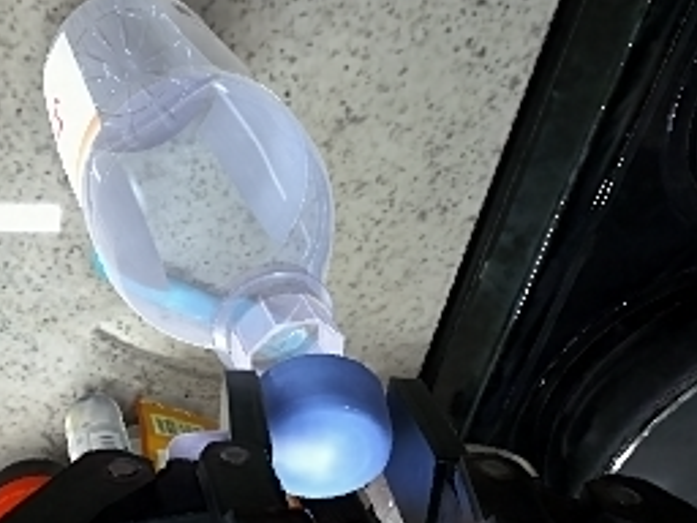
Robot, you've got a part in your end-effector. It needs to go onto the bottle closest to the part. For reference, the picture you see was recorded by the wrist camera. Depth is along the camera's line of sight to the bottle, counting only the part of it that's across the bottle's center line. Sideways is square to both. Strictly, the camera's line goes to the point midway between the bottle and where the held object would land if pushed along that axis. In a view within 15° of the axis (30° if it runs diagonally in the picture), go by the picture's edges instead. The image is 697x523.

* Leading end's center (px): (314, 405)
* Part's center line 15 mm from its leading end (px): (322, 453)
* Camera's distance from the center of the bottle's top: 18.6 cm
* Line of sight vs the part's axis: 44 degrees

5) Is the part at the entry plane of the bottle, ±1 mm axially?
No
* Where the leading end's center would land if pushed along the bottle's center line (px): (296, 372)
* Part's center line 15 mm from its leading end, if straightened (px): (339, 450)

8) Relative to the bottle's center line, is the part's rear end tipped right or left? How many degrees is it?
Left, 14 degrees

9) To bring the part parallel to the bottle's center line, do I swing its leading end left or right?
Left

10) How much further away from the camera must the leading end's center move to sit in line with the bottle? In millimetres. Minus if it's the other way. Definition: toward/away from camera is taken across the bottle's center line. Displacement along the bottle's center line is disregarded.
-3

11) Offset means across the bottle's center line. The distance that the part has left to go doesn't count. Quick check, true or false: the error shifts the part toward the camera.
False
